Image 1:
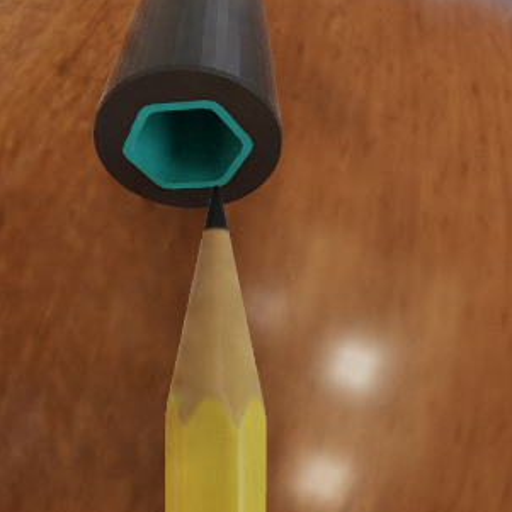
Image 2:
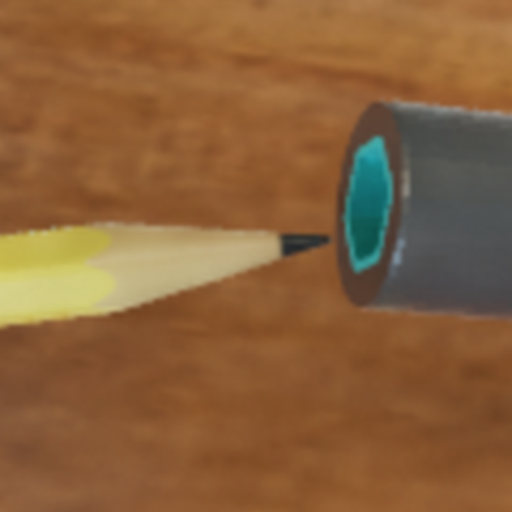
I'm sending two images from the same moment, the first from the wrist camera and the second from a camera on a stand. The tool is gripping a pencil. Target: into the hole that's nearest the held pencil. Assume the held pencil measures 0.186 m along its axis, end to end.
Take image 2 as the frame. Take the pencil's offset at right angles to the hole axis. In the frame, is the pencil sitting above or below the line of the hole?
Below

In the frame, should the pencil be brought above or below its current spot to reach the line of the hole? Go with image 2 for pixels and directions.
Above

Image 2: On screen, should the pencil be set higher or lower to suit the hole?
higher

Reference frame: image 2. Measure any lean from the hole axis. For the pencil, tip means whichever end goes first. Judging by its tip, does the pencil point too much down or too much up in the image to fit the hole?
up

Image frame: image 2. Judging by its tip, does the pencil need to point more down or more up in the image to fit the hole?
down

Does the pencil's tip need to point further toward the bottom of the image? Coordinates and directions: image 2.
Yes

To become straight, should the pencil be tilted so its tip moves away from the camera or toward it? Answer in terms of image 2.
It should be tilted so its tip moves away from the camera.

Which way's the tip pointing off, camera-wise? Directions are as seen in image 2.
Toward the camera.

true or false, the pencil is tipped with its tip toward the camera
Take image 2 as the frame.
true
